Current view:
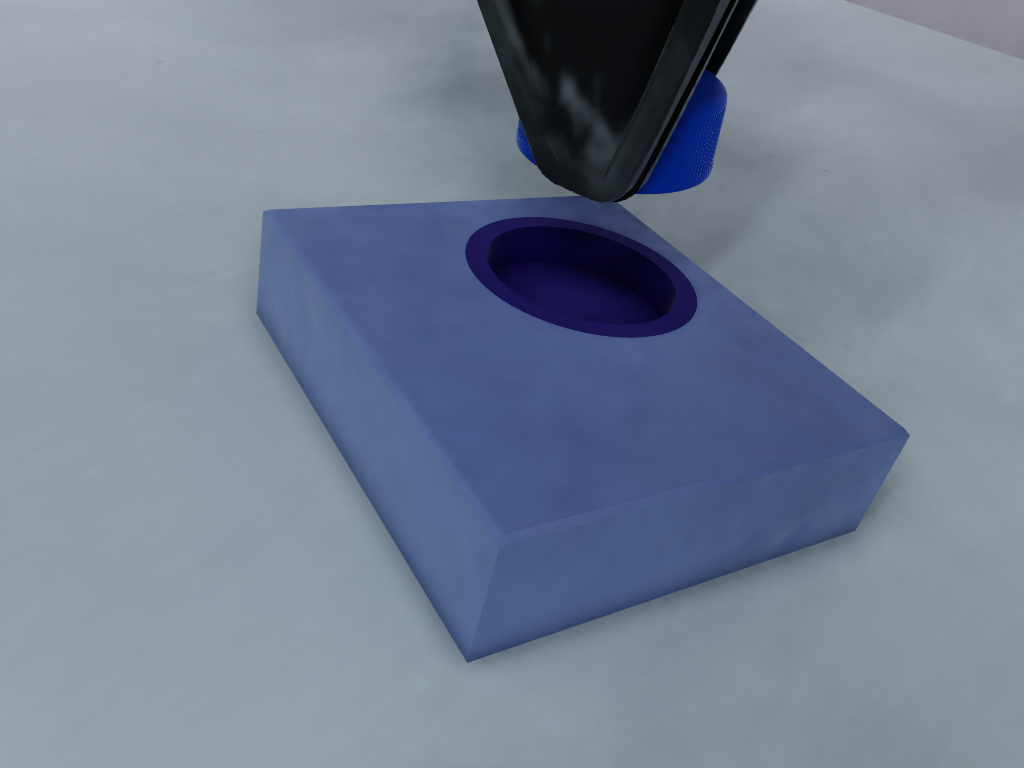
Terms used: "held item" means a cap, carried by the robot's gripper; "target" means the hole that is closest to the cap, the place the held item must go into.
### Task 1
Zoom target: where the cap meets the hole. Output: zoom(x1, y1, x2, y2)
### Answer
zoom(420, 0, 870, 450)
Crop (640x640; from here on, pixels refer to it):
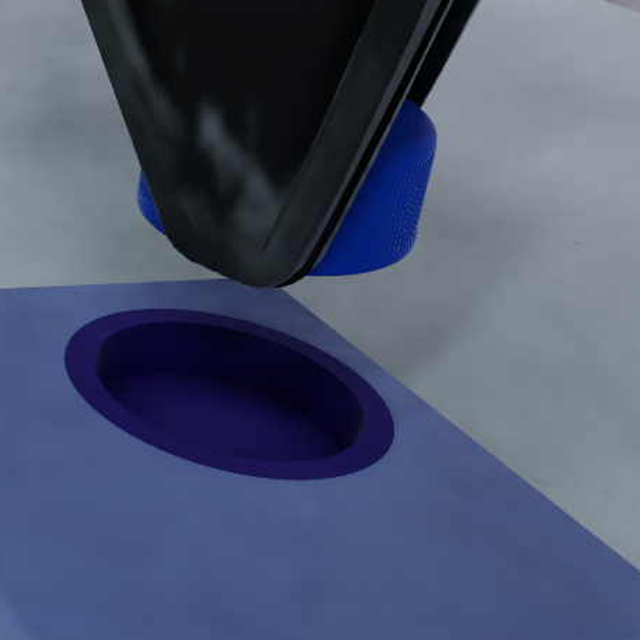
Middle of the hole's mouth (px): [230, 386]
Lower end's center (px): [275, 215]
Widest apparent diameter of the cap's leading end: 282 px
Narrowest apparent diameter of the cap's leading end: 107 px
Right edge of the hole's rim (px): [364, 423]
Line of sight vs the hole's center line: 64°
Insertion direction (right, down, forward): [-0.21, 0.81, 0.55]
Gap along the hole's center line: 23 mm
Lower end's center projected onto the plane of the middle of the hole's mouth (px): [224, 395]
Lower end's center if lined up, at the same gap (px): [281, 208]
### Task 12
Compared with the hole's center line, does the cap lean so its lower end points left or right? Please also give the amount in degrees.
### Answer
Right, 5°
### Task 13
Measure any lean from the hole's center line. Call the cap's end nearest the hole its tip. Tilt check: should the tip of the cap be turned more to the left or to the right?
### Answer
left
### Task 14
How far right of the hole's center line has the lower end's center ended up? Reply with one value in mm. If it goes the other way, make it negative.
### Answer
0
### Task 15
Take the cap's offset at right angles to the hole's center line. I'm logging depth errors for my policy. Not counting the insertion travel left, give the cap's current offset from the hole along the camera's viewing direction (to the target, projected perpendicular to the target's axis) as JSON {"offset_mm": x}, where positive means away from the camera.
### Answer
{"offset_mm": -3}
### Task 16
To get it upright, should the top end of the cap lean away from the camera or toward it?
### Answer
away
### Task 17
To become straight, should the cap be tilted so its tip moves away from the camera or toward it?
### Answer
It should be tilted so its tip moves toward the camera.
